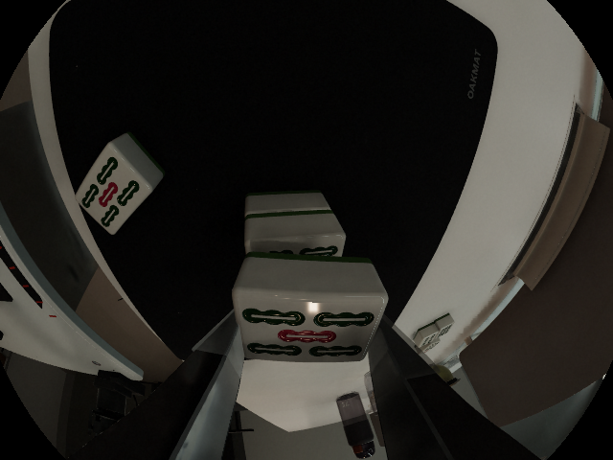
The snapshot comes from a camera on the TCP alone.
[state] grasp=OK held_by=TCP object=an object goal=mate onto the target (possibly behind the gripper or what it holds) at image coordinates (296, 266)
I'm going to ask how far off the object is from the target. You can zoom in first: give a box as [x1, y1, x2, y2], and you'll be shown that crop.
[160, 150, 410, 400]
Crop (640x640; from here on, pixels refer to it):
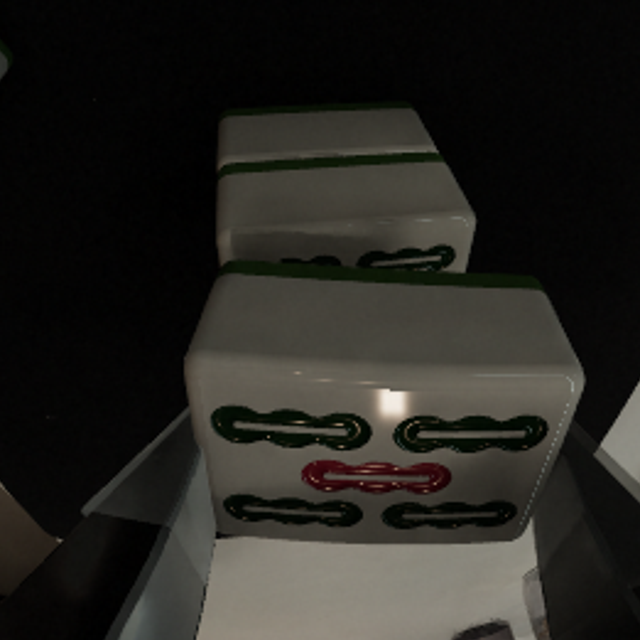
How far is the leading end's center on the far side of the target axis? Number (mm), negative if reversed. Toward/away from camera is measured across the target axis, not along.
-6
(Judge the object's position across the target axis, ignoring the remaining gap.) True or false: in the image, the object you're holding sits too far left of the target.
False
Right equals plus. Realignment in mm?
-1 mm
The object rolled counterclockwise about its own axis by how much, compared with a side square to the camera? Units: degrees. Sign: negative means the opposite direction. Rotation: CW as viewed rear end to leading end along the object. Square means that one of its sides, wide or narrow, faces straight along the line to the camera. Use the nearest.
-6
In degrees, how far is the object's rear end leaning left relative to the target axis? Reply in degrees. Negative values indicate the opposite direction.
8
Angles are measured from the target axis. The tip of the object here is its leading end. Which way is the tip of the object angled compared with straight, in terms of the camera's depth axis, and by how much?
Away from the camera, 14°
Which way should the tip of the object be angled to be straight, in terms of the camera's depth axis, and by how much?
Toward the camera, 14°
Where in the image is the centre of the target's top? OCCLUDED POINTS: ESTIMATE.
x=350, y=298
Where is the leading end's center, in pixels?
x=374, y=362
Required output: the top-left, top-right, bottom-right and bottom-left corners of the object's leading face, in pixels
x=218, y=254, x=544, y=271, x=498, y=439, x=232, y=429
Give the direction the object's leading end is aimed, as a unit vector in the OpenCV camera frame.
[-0.02, -0.41, 0.91]
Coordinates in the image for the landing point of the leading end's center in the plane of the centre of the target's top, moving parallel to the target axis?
x=350, y=271
